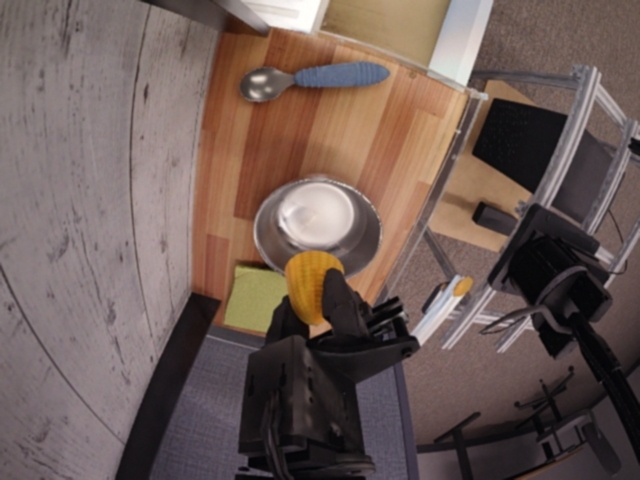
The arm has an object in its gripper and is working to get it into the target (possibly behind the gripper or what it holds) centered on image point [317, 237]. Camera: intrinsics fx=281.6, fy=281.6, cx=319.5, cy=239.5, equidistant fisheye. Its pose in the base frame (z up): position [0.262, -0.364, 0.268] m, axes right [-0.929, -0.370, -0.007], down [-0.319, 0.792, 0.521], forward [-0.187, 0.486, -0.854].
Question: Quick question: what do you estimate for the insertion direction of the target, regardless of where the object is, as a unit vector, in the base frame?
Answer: [0.00, 0.00, -1.00]

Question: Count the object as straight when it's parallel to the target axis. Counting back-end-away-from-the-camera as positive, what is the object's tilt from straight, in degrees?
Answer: 3 degrees

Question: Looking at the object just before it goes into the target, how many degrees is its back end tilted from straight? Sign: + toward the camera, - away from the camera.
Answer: -3°

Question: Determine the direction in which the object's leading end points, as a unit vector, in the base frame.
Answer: [0.04, -0.04, -1.00]

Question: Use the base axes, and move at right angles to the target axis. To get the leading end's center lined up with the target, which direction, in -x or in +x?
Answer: -x

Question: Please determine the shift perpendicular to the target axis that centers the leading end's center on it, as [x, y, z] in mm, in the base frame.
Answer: [-6.1, 11.0, 0.0]

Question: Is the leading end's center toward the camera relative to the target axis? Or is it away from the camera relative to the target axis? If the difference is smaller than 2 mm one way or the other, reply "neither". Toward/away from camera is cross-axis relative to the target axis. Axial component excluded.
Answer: toward

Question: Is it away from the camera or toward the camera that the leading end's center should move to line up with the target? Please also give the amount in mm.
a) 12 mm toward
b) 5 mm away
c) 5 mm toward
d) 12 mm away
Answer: d

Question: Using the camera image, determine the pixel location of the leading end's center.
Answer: (314, 274)

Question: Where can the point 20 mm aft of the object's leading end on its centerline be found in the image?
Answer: (314, 295)

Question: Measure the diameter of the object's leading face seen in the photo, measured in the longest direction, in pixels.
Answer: 59

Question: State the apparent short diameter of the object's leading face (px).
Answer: 44

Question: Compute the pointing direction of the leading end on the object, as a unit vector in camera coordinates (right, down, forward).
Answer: [-0.02, -0.57, 0.82]

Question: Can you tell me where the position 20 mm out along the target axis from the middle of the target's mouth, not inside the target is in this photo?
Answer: (317, 250)

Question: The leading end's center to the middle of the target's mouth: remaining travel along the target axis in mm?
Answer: 69 mm

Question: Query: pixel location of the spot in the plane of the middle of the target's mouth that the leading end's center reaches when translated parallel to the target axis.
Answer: (316, 225)

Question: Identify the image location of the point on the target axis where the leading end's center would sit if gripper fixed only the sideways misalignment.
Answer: (316, 288)
